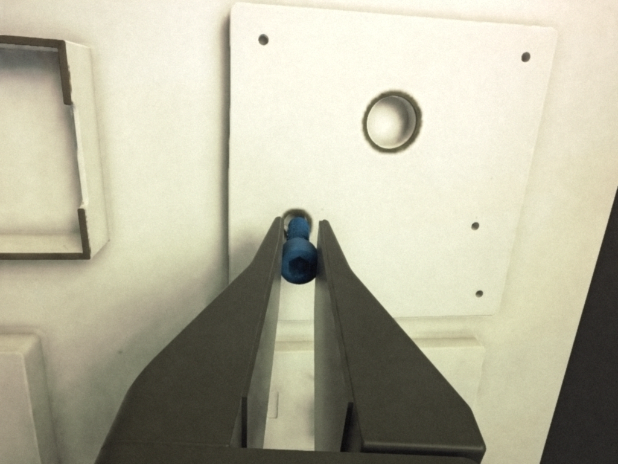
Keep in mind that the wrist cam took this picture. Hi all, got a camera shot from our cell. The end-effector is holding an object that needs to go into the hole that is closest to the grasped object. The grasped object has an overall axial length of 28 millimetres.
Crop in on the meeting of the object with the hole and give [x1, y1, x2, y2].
[240, 190, 340, 290]
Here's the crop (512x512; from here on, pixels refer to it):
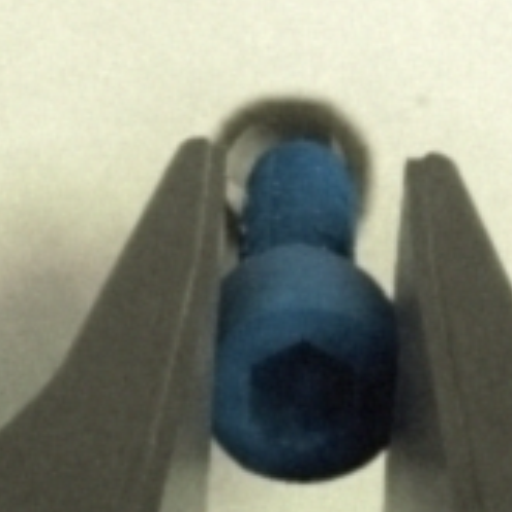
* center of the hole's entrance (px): (287, 180)
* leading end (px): (300, 191)
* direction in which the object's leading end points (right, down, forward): [-0.02, -0.46, 0.89]
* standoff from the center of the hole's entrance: 1.6 mm
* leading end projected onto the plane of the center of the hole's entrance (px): (297, 184)
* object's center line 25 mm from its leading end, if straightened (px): (348, 318)
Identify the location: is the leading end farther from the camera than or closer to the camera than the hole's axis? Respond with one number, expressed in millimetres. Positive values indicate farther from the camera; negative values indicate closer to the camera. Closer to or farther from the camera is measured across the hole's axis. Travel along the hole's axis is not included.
0.6
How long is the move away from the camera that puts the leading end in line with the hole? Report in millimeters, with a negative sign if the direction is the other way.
-0.6
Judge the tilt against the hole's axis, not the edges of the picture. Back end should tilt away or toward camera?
toward
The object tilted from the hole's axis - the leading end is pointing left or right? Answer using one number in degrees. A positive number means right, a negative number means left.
9
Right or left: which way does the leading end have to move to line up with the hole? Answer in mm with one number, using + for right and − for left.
-0.6
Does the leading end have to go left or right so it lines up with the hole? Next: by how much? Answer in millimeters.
left, 0.6 mm
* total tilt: 11°
